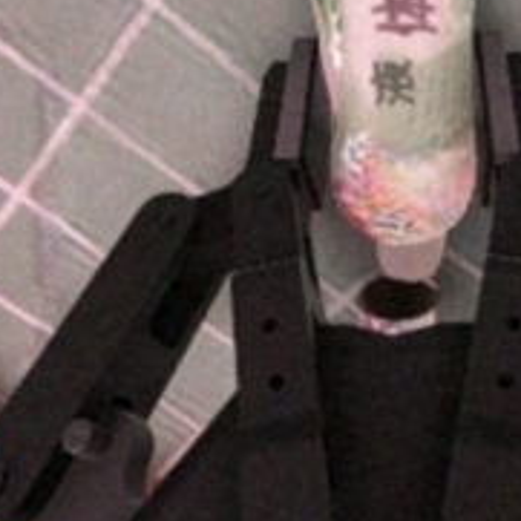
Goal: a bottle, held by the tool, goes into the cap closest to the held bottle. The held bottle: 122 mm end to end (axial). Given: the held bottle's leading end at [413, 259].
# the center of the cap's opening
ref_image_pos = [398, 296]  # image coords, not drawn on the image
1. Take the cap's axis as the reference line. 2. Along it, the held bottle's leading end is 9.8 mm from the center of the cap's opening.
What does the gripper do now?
Swing the bottle's back end 4 deg right and 4 deg away from the camera, pivoting on its leading end. Shift the bottle 4 mm left and 3 mm towards the camera. Then guide it straight in.
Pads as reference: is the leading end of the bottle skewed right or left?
right
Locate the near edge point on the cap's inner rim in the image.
[398, 319]
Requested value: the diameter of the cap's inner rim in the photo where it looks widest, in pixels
70 px
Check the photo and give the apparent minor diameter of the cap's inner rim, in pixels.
44 px
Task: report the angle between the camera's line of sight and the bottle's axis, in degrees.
52 deg
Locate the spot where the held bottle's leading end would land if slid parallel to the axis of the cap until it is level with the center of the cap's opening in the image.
[413, 289]
